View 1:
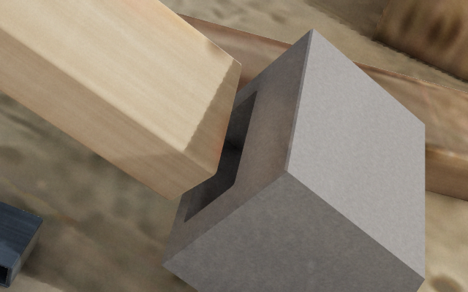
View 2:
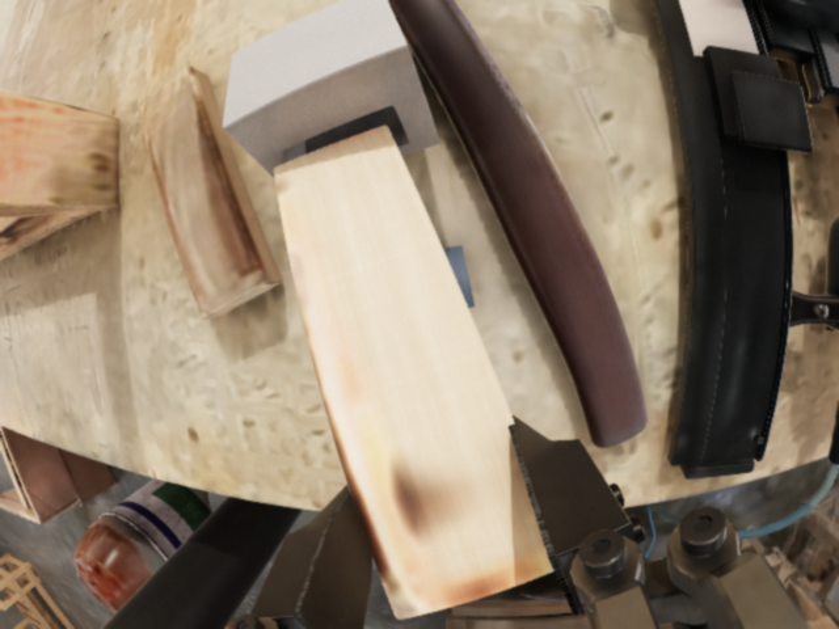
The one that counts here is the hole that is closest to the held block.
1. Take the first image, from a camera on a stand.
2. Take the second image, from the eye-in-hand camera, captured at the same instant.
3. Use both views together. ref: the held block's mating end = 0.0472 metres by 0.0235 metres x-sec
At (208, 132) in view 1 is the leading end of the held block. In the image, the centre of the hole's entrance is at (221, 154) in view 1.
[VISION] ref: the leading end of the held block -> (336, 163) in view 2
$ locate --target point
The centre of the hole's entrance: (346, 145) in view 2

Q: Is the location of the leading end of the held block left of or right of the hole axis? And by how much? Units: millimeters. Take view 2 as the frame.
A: left, 5.2 mm

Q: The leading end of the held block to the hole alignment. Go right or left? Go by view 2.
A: right

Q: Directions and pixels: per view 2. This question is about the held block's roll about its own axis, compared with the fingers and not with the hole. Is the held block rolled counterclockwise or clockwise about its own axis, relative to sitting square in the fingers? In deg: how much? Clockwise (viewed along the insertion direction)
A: clockwise, 9 degrees

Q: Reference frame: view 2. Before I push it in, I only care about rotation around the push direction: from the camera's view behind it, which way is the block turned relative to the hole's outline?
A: Clockwise

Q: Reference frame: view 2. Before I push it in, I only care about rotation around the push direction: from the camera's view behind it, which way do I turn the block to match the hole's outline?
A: Counterclockwise

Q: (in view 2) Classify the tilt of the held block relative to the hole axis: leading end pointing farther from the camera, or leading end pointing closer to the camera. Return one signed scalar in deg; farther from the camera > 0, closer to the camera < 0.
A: +4

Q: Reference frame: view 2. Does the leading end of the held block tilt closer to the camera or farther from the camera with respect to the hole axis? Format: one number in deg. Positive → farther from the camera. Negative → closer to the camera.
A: +4

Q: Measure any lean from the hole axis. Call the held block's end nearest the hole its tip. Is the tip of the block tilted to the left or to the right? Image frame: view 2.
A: The tip is tilted to the left.

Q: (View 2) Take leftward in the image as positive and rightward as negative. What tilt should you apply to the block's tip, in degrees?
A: -5°

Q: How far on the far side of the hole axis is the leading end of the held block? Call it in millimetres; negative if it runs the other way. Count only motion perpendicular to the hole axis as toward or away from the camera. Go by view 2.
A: +2.4

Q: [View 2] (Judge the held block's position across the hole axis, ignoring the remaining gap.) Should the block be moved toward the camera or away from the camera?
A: toward the camera
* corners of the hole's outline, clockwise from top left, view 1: (211, 128), (257, 89), (234, 184), (183, 224)
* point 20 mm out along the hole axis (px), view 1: (173, 116)
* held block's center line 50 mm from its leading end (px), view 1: (81, 42)
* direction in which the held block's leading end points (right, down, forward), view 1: [0.74, 0.53, 0.42]
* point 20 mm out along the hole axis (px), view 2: (353, 182)
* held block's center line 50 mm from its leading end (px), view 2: (368, 263)
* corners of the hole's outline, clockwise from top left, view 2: (281, 151), (393, 104), (410, 143), (308, 182)
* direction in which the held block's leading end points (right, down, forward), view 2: [-0.32, -0.88, 0.36]
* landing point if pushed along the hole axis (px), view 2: (335, 151)
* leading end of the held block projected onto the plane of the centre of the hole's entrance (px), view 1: (223, 144)
